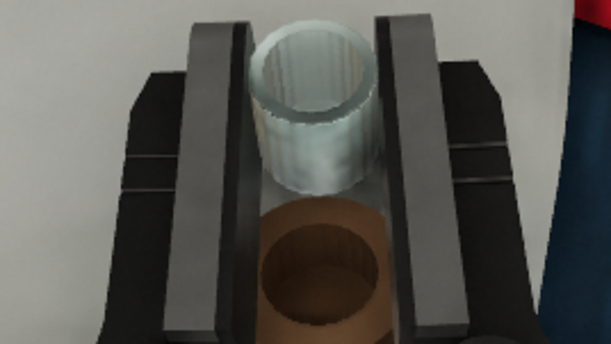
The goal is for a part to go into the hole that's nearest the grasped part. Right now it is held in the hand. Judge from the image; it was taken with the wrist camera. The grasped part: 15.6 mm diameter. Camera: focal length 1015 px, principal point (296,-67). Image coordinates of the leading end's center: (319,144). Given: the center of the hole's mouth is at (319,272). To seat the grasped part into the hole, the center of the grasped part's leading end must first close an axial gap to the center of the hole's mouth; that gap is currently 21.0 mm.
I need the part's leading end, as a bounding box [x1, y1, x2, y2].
[259, 94, 380, 199]
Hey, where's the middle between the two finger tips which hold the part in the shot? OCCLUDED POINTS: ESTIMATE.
(316,105)
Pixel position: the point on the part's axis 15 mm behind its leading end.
(313,76)
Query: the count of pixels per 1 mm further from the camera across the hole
6.2
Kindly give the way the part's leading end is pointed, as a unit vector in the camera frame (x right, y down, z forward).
[0.07, 0.69, 0.72]
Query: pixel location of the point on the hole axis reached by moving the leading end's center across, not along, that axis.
(308,171)
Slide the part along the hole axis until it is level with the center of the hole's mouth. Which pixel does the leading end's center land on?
(329,244)
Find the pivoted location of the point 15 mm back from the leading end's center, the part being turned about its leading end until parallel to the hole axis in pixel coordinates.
(311,60)
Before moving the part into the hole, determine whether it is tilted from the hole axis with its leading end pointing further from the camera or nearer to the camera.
further
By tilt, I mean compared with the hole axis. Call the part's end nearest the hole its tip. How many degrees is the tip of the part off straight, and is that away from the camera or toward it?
10°, away from the camera
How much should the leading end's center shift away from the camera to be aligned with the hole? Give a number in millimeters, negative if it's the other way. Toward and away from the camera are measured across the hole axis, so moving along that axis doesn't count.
-4.3
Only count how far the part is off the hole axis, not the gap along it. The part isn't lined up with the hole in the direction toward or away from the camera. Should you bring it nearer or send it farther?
Nearer
